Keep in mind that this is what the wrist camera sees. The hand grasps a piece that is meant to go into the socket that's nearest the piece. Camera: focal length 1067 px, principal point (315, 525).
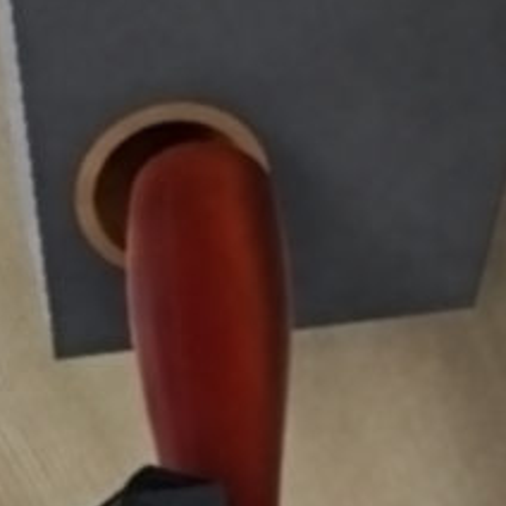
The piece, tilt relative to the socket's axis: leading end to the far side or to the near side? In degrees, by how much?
near side, 5°
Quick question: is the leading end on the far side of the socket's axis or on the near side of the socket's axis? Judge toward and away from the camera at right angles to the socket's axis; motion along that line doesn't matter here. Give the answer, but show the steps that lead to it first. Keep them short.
Leading end at (203, 197), socket at (174, 195)
Gap along the axis ≈ 7.1 mm
Pushed straight in, it lands at (191, 165)
Its miss has a component of 22.4 px to the near side
Scale that way ≈ 6.74 px/mm
Offset = 22.4 / 6.74 = 3.3 mm
Answer: near side
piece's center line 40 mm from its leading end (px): (221, 461)
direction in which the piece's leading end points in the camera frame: [-0.10, -0.85, 0.52]
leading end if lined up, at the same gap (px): (186, 227)
